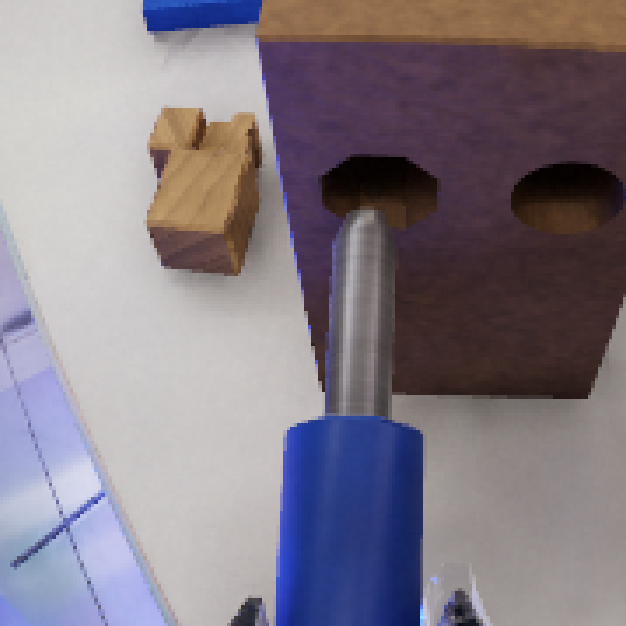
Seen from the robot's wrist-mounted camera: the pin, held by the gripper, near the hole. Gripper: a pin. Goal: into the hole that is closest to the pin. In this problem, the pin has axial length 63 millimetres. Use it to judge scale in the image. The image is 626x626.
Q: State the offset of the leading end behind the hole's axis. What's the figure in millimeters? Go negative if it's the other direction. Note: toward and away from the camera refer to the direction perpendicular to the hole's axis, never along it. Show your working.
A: Leading end at (366, 216), hole at (379, 193)
Gap along the axis ≈ 11.2 mm
Pushed straight in, it lands at (372, 151)
Its miss has a component of 41.7 px toward the viewer
Scale that way ≈ 4.48 px/mm
Offset = 41.7 / 4.48 = 9.3 mm
Final answer: -9.3
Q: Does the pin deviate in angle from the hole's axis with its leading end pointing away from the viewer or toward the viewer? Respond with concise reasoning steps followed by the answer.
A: Leading end at (366, 216)
30 mm back along its center line: (356, 439)
If it were straight, that would be at (351, 428)
The difference has a component of 12.8 px away from the viewer
At about 3.42 px/mm, that's 12.8 / 3.42 = 3.7 mm
Its tail end leans asin(3.7 / 30) = 7° that way, so its leading end points toward the viewer
Final answer: toward
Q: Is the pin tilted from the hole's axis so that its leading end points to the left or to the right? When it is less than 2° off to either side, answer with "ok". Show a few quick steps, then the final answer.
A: Leading end at (366, 216)
30 mm back along its center line: (356, 439)
If it were straight, that would be at (351, 428)
The difference has a component of 5.7 px to the right
At about 8.63 px/mm, that's 5.7 / 8.63 = 0.7 mm
Its tail end leans asin(0.7 / 30) = 1° that way, so its leading end points to the left
Final answer: ok
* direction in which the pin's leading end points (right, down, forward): [0.00, -0.91, 0.42]
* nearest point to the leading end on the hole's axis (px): (375, 257)
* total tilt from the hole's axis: 7°
